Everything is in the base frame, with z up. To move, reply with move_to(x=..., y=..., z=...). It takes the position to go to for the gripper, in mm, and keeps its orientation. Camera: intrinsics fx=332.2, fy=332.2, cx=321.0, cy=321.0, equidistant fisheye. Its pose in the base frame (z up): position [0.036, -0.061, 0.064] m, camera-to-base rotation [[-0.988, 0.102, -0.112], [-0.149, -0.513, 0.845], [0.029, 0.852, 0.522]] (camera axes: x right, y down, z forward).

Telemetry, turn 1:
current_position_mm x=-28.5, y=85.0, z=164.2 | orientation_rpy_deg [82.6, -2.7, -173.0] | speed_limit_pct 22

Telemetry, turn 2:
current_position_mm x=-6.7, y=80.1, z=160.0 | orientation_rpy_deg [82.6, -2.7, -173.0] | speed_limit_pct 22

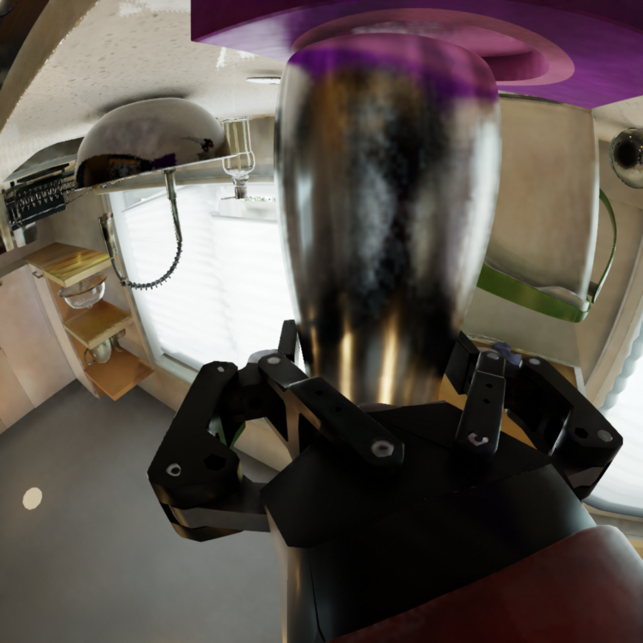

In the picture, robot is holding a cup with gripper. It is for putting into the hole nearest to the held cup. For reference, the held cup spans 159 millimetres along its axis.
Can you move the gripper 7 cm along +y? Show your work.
Now at x=-6.7, y=80.1, z=160.0
Move by x=0.0, y=70.0, z=0.0
x: -6.7 + 0.0 = -6.7
y: 80.1 + 70.0 = 150.1
z: 160.0 + 0.0 = 160.0
Answer: move_to(x=-6.7, y=150.1, z=160.0)
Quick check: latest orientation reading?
[82.6, -2.7, -173.0]
